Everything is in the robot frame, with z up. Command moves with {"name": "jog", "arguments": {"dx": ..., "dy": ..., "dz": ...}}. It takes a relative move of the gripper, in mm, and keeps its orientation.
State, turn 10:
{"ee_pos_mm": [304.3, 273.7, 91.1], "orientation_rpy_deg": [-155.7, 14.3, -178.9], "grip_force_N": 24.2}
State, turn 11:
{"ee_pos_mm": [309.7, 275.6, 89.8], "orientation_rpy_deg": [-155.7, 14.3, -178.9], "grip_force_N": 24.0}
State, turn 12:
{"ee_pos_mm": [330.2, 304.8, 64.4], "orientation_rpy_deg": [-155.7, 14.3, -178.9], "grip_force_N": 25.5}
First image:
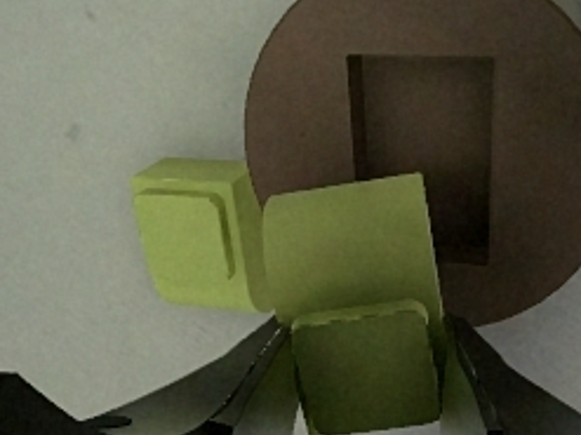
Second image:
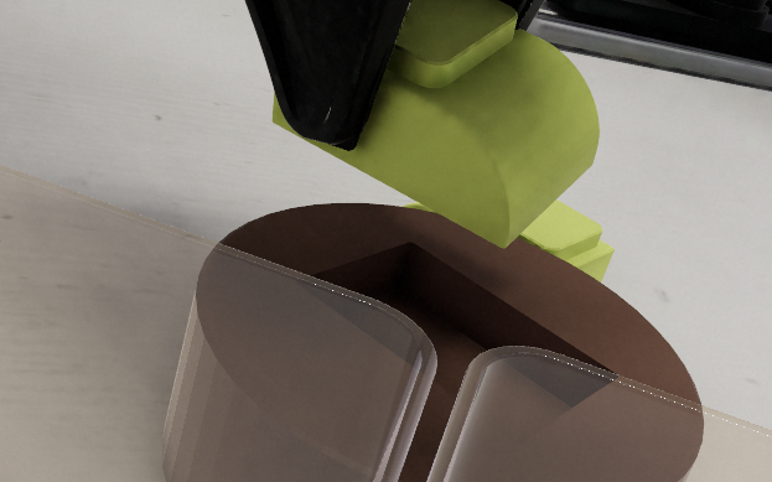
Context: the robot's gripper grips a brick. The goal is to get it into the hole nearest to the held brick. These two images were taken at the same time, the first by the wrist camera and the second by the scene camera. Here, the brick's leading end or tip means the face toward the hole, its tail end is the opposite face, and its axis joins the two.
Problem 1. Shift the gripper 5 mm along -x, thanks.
{"name": "jog", "arguments": {"dx": -5.0, "dy": 0.0, "dz": 0.0}}
